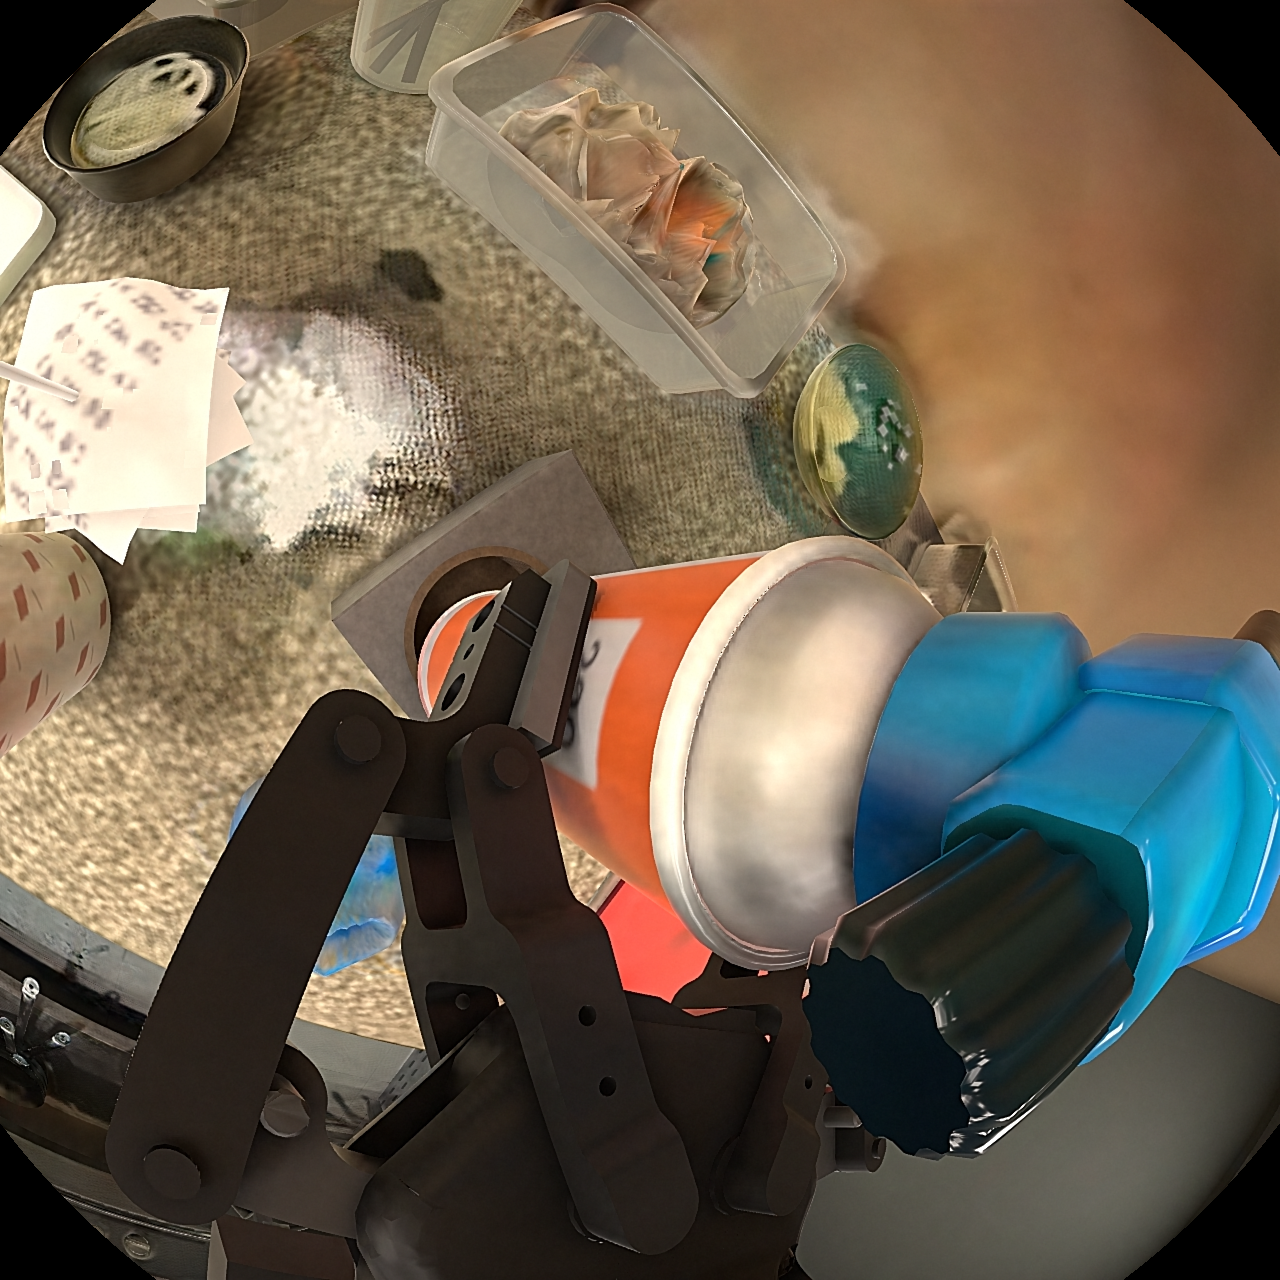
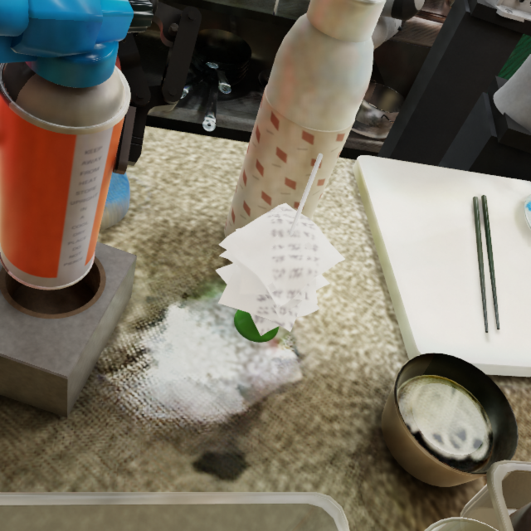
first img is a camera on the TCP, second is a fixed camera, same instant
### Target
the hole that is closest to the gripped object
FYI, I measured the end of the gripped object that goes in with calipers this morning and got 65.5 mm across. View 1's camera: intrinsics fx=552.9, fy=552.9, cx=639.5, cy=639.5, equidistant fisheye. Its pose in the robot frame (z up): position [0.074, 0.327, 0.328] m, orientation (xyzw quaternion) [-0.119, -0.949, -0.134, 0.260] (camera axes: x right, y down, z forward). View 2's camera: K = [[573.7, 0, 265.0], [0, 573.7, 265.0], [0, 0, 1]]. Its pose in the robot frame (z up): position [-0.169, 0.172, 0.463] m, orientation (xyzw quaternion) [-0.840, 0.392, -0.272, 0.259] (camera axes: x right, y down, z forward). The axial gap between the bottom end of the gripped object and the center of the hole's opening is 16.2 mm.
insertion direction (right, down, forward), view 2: [-0.25, 0.65, 0.72]
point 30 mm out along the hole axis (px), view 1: (516, 651)
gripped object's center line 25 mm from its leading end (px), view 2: (50, 232)
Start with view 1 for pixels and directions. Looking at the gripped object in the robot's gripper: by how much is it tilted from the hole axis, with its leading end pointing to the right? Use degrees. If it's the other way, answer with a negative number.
-1.0
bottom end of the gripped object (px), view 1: (499, 674)
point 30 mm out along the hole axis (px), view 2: (53, 250)
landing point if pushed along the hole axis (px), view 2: (48, 266)
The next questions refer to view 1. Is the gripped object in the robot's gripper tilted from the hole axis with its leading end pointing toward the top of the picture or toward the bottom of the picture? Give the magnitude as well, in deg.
9.5 deg down
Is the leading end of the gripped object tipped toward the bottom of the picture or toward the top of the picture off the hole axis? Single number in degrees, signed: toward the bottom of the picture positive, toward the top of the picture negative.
+9.5
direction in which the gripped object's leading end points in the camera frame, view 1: [-0.53, -0.03, 0.85]
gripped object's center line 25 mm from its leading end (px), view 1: (521, 681)
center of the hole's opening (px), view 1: (492, 636)
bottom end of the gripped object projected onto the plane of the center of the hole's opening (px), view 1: (488, 665)
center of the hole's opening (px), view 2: (54, 277)
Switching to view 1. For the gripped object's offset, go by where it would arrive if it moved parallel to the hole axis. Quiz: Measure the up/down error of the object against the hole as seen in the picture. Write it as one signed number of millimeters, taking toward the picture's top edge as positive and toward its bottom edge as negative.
-11.9 mm
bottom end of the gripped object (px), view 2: (48, 251)
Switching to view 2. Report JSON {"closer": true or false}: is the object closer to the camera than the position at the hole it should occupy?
{"closer": false}
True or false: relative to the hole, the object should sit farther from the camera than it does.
False
